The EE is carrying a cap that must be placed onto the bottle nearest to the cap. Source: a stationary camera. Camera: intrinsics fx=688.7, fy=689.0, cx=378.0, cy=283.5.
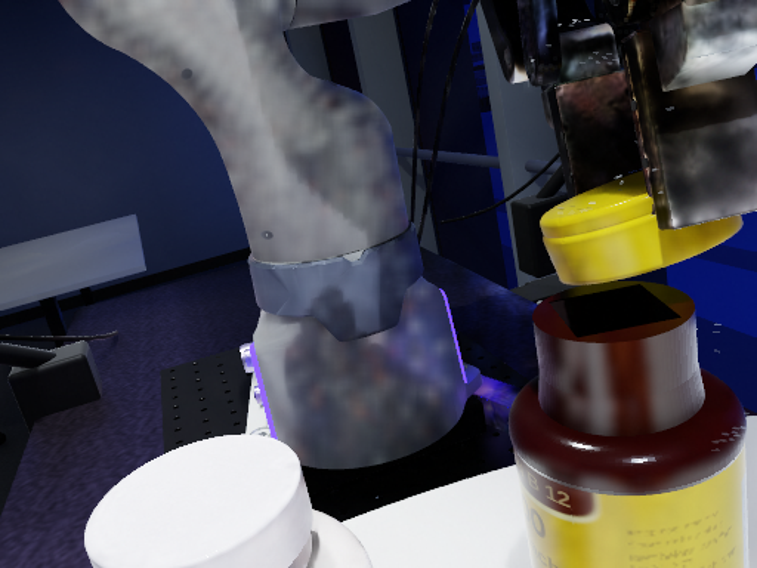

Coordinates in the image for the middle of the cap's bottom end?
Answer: (646, 249)
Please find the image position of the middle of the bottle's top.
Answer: (610, 309)
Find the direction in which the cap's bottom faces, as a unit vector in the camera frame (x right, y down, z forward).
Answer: [0.37, 0.92, 0.13]
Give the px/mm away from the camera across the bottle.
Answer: 1.9
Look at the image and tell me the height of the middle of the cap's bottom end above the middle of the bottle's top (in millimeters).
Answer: 8 mm
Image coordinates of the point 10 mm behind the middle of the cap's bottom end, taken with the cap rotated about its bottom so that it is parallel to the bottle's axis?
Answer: (643, 206)
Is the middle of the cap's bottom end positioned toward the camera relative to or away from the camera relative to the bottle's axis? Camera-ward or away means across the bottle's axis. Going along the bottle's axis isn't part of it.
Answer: Away
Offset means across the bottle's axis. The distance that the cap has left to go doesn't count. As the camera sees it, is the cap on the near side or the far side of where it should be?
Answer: the far side
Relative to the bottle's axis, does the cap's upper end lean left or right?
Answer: Left
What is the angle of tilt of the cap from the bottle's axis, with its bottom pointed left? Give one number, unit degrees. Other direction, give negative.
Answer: -13
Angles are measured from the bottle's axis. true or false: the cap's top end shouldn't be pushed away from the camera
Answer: true
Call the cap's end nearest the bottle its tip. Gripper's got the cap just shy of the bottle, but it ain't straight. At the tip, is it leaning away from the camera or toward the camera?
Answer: Toward
